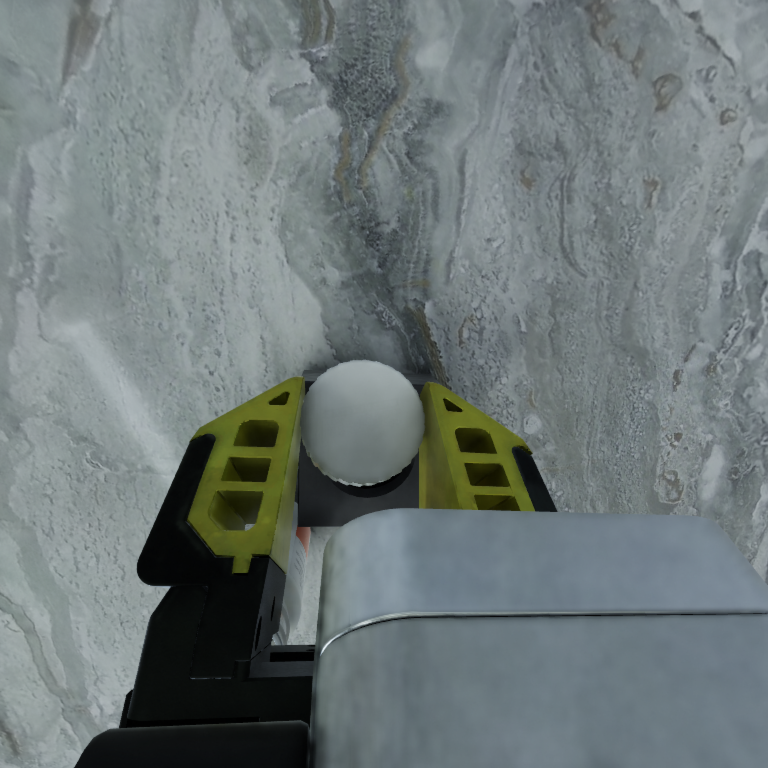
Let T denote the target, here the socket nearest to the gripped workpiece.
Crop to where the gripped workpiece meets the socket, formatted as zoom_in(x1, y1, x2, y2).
zoom_in(160, 250, 510, 600)
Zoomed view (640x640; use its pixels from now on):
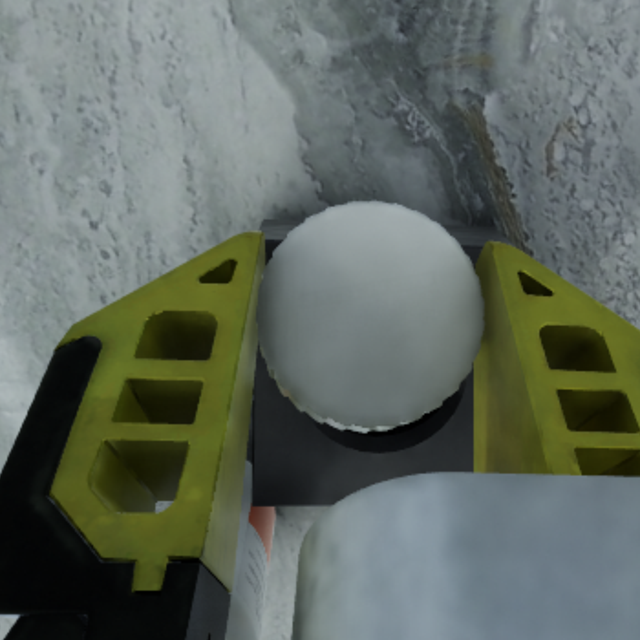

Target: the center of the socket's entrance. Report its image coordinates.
[382, 373]

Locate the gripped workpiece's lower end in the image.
[365, 323]

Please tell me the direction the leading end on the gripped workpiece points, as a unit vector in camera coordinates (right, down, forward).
[-0.14, 0.26, 0.96]

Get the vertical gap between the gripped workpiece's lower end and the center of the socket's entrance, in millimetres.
32.8

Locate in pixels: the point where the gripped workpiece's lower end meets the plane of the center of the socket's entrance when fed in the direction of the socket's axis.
[359, 280]

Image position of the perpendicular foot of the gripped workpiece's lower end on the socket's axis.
[392, 434]

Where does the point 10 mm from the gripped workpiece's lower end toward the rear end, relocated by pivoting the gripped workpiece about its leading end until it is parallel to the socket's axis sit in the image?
[368, 340]

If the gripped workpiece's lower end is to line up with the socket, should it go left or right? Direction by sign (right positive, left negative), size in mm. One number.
1.8

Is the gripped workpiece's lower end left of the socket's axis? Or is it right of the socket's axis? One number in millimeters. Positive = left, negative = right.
1.8

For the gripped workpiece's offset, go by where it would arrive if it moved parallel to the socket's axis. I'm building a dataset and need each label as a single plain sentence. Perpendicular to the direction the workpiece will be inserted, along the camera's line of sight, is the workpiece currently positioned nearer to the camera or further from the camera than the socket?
It is positioned nearer to the camera.

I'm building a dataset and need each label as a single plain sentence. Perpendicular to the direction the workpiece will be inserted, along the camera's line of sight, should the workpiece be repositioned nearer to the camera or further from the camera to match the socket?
It should be repositioned further from the camera.

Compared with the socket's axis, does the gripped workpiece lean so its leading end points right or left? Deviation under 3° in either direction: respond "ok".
Left

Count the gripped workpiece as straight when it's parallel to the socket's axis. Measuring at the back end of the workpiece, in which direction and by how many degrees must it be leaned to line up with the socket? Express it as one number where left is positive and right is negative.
+6°

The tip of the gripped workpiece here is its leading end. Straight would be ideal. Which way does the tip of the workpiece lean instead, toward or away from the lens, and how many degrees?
Away from the lens, 27°

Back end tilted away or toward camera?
toward
